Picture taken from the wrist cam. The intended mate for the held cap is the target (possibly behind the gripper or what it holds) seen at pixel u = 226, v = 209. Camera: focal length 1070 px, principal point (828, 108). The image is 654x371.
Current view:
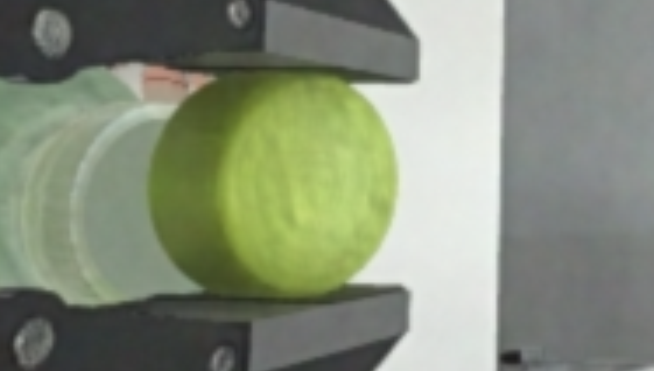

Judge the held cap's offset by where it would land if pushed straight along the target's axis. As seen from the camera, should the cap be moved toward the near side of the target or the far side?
far
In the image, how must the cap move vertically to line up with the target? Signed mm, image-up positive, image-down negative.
-3.4 mm
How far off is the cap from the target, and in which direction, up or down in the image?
3.4 mm up
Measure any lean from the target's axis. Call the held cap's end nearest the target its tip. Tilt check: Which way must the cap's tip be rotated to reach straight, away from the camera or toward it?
The tip must be rotated 10° toward the camera.
